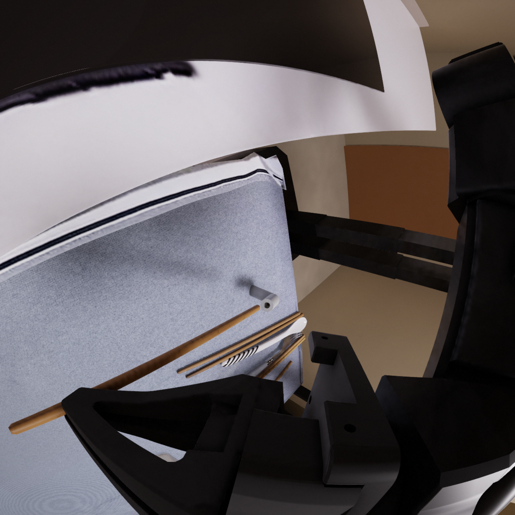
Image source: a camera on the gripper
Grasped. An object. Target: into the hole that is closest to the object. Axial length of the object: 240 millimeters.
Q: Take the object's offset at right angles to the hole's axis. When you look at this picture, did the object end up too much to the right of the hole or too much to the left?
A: left
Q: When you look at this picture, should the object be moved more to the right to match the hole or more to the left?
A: right
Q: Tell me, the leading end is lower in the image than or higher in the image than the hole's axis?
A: Higher
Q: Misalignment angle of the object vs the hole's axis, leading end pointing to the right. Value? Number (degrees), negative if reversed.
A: 4.5
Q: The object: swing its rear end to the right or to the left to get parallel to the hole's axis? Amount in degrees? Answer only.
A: Right, 4.5 degrees
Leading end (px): (257, 307)
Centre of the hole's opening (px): (266, 305)
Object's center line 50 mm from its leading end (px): (236, 319)
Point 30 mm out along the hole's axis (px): (259, 311)
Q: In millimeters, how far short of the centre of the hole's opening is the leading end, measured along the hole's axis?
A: Hard to tell at this size: roughly 18 to 49 mm. A closer look would help.
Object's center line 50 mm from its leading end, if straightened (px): (240, 320)
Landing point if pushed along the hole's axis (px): (265, 301)
